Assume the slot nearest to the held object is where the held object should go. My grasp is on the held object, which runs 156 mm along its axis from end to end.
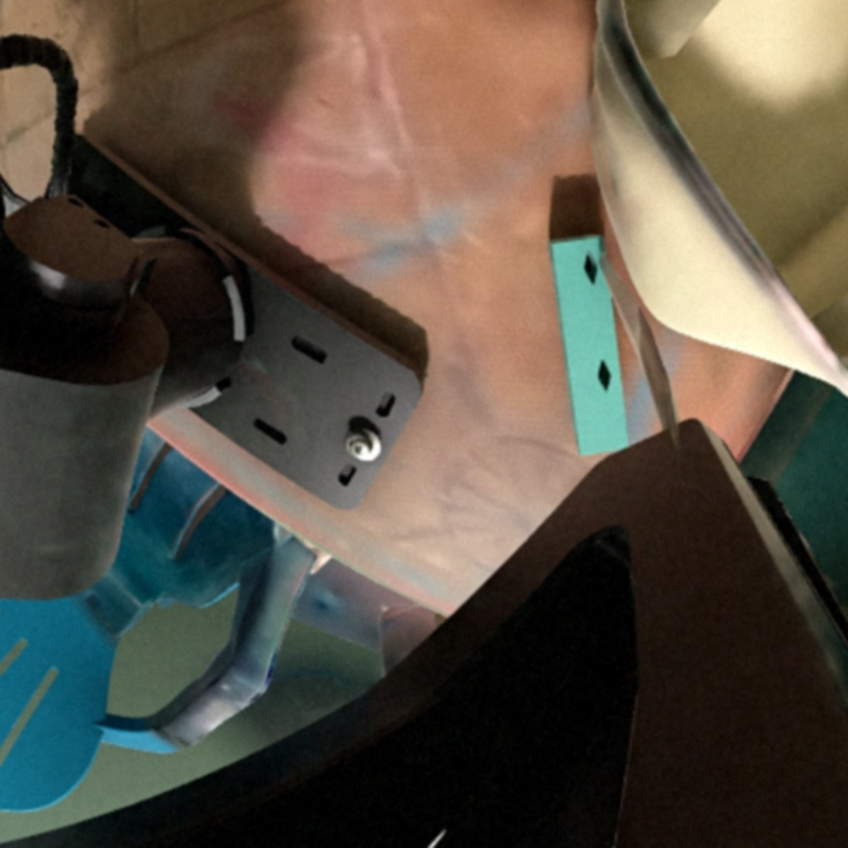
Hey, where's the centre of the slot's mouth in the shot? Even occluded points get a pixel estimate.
(590, 267)
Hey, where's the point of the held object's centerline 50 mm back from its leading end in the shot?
(613, 291)
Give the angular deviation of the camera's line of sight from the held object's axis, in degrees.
9°
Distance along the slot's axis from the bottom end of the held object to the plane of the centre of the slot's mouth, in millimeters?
Hard to tell from nearly end-on: probably 0 to 12 mm. A side view would settle it.
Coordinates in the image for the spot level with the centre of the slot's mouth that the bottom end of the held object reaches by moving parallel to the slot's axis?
(601, 261)
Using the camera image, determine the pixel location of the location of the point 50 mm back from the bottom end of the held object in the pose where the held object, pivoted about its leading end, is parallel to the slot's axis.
(630, 275)
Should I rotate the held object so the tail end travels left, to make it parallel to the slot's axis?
no
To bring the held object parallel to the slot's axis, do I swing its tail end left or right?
right
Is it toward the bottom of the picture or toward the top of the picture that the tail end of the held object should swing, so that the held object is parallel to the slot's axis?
up
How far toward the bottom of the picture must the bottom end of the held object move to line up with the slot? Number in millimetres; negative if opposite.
+1.9
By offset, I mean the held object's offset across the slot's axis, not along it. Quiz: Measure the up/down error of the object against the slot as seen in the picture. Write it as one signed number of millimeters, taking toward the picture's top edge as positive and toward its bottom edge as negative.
+1.9 mm
